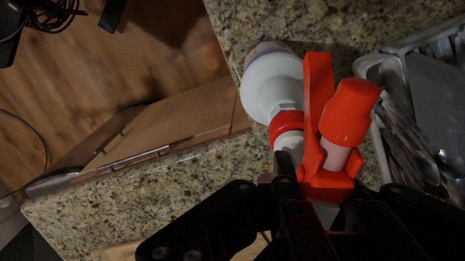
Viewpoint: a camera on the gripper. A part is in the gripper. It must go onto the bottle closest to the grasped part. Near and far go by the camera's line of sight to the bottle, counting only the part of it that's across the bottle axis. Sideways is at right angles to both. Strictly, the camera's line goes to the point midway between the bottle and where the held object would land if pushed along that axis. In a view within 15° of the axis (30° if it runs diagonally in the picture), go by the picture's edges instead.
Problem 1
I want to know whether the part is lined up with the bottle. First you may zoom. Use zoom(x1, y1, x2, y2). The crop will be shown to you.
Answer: zoom(200, 90, 370, 260)
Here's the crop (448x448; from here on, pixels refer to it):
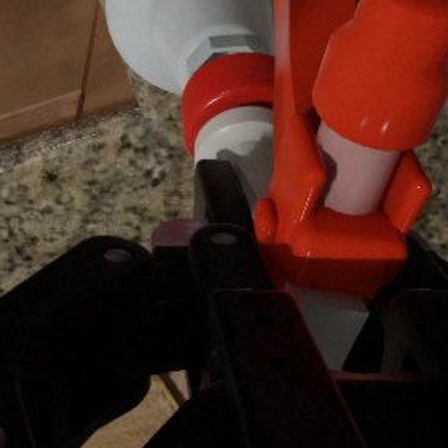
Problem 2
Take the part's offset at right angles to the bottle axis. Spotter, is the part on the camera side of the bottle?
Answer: Yes
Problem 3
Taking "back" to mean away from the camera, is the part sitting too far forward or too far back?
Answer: too far forward
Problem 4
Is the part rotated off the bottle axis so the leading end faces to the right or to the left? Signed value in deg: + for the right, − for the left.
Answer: 5.1
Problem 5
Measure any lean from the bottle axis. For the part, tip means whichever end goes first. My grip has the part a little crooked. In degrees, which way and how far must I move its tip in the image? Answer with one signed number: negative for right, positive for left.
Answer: 5.1°
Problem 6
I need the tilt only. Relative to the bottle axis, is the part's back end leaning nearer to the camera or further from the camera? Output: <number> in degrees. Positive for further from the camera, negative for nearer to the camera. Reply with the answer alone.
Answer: 13.7
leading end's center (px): [242, 101]
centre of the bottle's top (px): [230, 85]
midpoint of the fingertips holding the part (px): [255, 198]
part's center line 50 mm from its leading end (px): [266, 246]
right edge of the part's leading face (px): [303, 86]
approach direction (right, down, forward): [0.06, -0.42, 0.91]
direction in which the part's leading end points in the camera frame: [0.06, -0.64, 0.77]
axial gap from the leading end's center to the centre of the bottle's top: 29.6 mm
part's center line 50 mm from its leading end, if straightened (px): [274, 200]
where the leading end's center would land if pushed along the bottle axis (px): [229, 62]
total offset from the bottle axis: 7.8 mm
